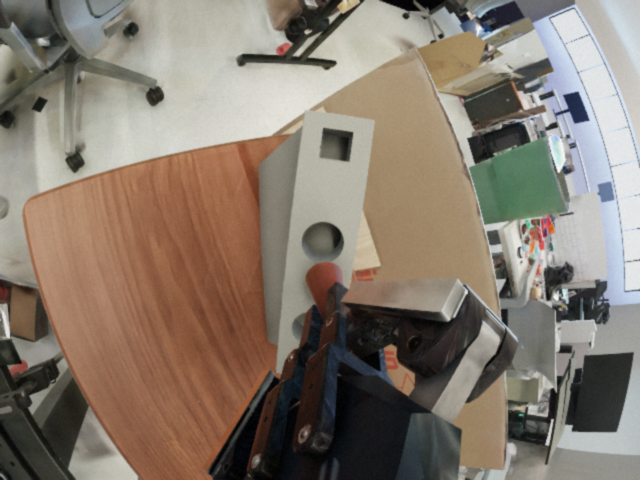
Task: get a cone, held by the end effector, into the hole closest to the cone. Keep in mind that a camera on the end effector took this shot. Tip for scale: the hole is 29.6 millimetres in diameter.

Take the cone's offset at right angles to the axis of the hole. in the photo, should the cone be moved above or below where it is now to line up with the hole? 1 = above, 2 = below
1

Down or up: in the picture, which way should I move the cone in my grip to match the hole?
up

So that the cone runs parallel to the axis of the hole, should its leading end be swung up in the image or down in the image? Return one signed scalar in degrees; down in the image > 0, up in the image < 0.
16

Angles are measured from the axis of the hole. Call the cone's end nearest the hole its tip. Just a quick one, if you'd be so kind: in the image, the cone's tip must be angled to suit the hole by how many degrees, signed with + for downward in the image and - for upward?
+16°

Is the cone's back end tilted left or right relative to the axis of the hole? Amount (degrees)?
right, 8°
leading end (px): (324, 277)
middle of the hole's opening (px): (322, 242)
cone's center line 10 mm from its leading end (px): (326, 287)
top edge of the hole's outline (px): (322, 221)
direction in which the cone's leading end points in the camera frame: [-0.15, -0.47, 0.87]

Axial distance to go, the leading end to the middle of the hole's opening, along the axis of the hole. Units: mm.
Unclear from nearly end-on: roughly 13 to 34 mm. A look from the side would settle it.
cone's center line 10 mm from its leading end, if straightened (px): (324, 283)
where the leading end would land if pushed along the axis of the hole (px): (323, 268)
